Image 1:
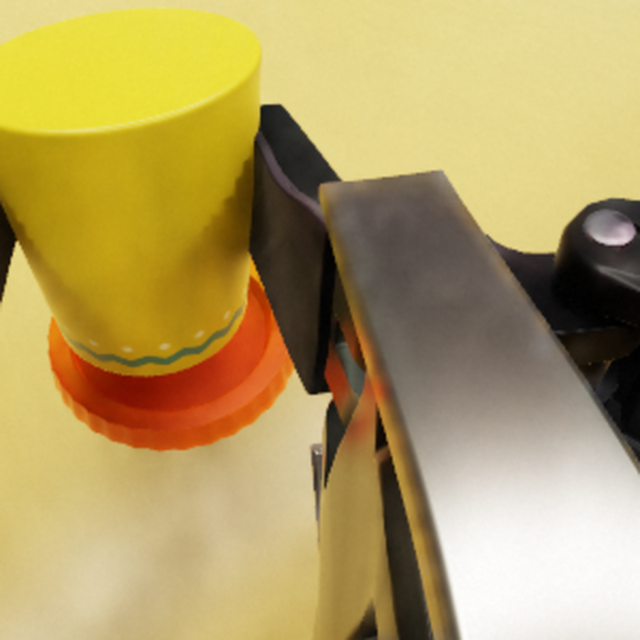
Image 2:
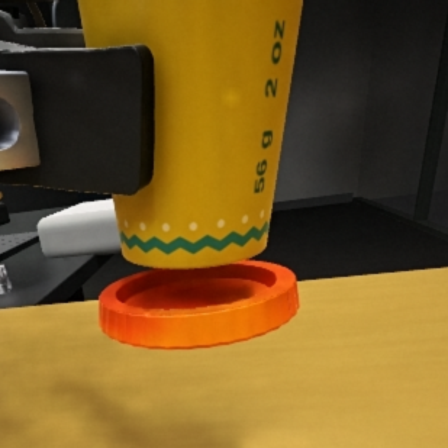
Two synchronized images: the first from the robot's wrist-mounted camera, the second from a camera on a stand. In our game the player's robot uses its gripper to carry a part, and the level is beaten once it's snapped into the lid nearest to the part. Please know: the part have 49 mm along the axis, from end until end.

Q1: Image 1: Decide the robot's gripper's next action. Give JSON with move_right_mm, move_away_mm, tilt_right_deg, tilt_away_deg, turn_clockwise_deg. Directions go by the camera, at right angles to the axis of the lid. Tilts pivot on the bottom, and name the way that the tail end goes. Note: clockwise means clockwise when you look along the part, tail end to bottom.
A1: {"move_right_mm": 2.2, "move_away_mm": 0.4, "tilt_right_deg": -2, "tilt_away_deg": -4, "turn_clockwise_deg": 0}
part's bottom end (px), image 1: x=151, y=302
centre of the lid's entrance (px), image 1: x=168, y=322
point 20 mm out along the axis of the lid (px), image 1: x=153, y=254
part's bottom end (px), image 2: x=193, y=248
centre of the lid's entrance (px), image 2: x=193, y=283
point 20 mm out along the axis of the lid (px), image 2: x=187, y=194
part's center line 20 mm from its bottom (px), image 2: x=191, y=153
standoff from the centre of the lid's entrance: 8 mm
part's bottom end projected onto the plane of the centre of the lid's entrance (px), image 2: x=195, y=280
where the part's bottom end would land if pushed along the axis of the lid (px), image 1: x=157, y=326

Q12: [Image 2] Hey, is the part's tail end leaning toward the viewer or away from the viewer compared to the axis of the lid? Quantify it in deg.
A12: 3° toward
